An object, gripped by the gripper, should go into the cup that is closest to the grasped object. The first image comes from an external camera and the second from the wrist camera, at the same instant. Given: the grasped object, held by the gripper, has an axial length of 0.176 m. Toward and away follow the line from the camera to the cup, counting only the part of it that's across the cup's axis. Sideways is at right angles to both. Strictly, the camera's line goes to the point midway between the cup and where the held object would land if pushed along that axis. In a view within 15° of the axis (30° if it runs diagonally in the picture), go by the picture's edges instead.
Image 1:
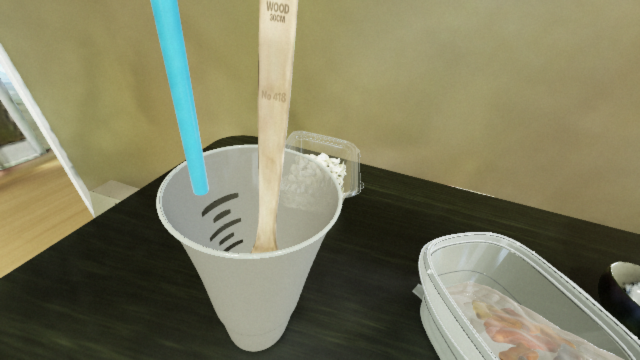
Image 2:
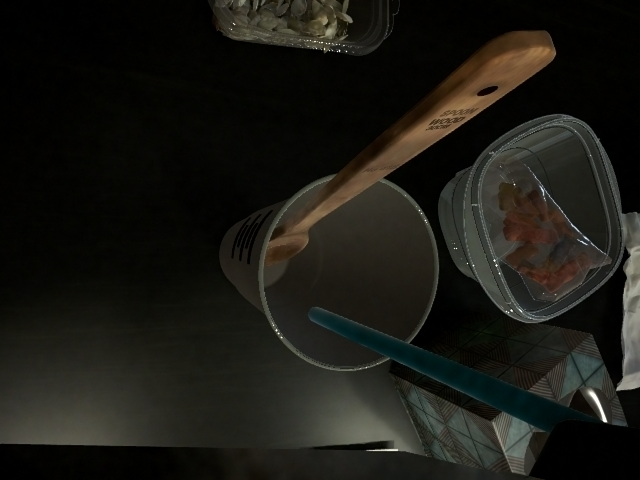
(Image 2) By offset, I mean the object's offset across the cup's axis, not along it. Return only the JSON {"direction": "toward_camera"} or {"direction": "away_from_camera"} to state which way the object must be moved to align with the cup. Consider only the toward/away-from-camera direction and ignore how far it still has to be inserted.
{"direction": "away_from_camera"}
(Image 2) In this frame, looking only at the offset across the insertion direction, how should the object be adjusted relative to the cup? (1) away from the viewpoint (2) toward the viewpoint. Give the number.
1
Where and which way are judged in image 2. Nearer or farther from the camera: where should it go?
farther
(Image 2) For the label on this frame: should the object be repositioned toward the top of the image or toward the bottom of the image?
Top
